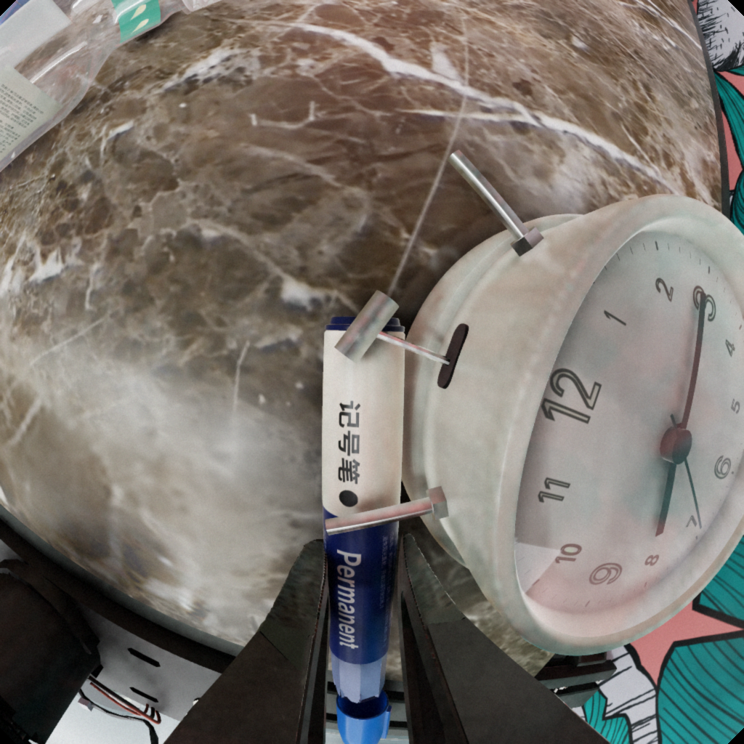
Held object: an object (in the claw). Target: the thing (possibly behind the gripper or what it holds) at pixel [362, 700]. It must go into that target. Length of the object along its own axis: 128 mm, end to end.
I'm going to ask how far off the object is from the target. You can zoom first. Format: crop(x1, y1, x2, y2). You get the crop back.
crop(210, 514, 440, 744)
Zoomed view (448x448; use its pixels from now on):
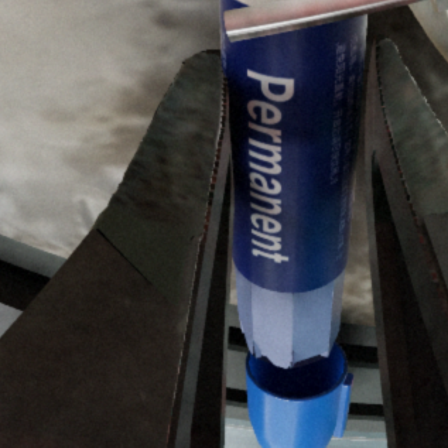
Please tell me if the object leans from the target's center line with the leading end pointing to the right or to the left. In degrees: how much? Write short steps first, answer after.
Leading end at (290,332)
50 mm back along its center line: (292,161)
If it were straight, that would be at (296,149)
The difference has a component of 3.7 px to the left
At about 6.64 px/mm, that's 3.7 / 6.64 = 0.6 mm
Its back end leans asin(0.6 / 50) = 1° that way, so its leading end points to the right
Final answer: 1° right
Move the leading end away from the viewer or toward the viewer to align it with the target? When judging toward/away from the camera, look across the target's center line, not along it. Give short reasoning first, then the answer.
Leading end at (290,332), target at (296,362)
Gap along the axis ≈ 14.2 mm
Pushed straight in, it lands at (289,368)
Its miss has a component of 6.0 px toward the viewer
Scale that way ≈ 3.59 px/mm
Offset = 6.0 / 3.59 = 1.7 mm
Final answer: away
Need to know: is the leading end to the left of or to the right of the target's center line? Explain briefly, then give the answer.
Leading end at (290,332), target at (296,362)
Gap along the axis ≈ 14.2 mm
Pushed straight in, it lands at (289,368)
Its miss has a component of 7.4 px to the left
Scale that way ≈ 4.97 px/mm
Offset = 7.4 / 4.97 = 1.5 mm
Final answer: left
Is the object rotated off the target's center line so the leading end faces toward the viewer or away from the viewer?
away
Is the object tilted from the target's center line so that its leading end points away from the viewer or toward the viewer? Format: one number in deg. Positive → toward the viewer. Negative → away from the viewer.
-3
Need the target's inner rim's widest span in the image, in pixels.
95
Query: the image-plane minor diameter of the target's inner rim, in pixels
67
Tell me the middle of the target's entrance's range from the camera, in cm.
16.1 cm
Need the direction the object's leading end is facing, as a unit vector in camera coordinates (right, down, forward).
[-0.03, 0.99, 0.12]
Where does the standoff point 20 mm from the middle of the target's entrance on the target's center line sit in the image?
(299,310)
